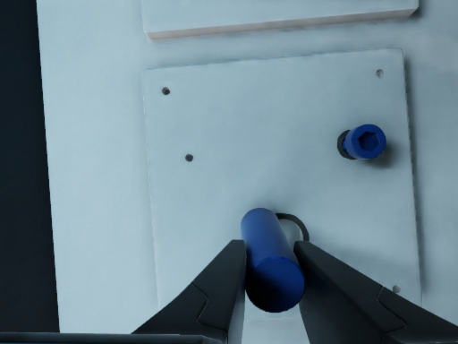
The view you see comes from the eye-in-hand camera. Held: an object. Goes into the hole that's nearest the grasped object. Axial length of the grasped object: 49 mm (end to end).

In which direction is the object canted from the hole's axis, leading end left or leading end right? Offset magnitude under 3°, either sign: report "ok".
ok

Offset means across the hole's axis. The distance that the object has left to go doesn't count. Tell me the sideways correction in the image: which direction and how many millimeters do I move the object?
Right, 10.0 mm

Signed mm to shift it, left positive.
-10.0 mm

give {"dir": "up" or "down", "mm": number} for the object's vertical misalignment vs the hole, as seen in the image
{"dir": "up", "mm": 6.1}

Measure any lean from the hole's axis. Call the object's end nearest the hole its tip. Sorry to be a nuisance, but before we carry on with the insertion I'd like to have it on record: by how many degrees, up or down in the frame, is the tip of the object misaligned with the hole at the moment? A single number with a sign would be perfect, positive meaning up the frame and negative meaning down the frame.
+8.9°

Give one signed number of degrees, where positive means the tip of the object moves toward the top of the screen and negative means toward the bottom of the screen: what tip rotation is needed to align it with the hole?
-8.9

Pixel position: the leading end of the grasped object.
(259, 226)

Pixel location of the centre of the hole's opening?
(283, 239)

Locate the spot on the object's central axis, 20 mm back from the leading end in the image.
(264, 244)

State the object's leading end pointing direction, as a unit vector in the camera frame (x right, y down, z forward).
[0.01, -0.15, 0.99]

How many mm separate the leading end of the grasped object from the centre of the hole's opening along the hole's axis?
Unclear when looking along the axis: probably 0 to 11 mm. A look from the side would settle it.

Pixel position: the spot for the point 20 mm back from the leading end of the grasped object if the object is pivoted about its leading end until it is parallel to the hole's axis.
(263, 235)

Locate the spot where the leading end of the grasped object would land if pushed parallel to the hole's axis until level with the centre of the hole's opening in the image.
(259, 224)

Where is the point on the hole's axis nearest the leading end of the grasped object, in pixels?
(284, 241)

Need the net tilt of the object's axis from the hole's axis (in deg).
9.1
